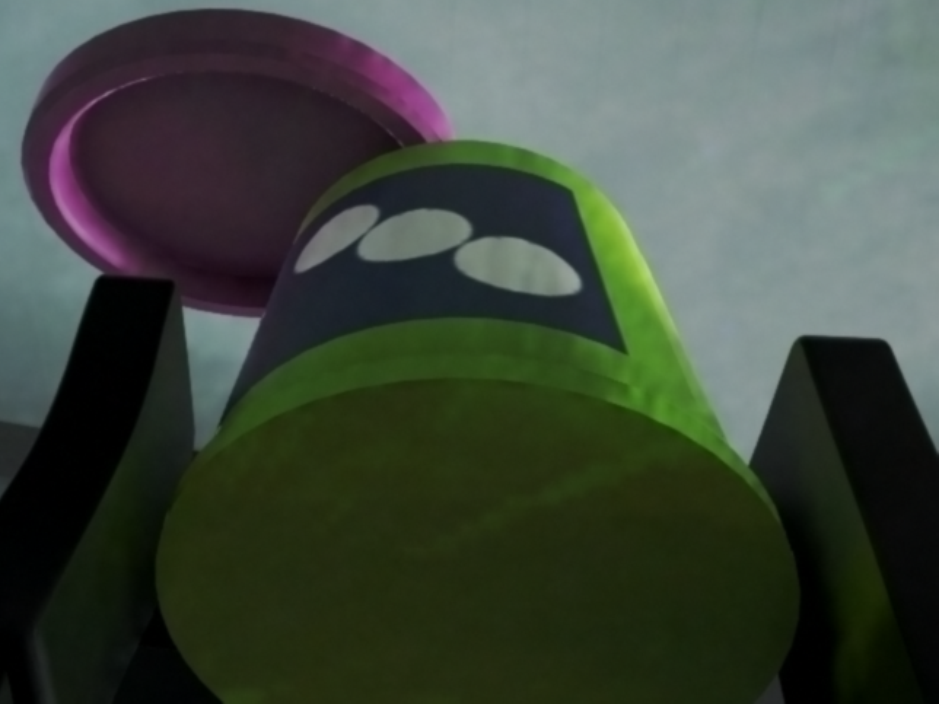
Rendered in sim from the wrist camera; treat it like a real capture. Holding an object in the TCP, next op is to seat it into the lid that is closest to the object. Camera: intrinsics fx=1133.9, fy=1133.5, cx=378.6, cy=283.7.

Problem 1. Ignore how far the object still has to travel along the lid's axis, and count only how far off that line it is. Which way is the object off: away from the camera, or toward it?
toward

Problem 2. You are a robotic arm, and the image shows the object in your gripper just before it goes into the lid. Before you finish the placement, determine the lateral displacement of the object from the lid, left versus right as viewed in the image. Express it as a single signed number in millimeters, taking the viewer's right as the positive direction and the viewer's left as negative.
+25.7 mm

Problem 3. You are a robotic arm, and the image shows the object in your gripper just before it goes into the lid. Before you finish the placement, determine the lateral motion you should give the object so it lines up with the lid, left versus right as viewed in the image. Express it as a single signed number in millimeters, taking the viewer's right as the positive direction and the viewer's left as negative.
-25.7 mm

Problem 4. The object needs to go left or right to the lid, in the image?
Left

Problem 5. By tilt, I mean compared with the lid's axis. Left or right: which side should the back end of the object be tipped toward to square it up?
Right

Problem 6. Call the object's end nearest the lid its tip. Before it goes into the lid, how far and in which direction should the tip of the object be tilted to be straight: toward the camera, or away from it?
21.1° toward the camera

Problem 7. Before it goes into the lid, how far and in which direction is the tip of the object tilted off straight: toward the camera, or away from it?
21.1° away from the camera

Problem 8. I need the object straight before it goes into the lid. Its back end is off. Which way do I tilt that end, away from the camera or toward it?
Away from the camera.
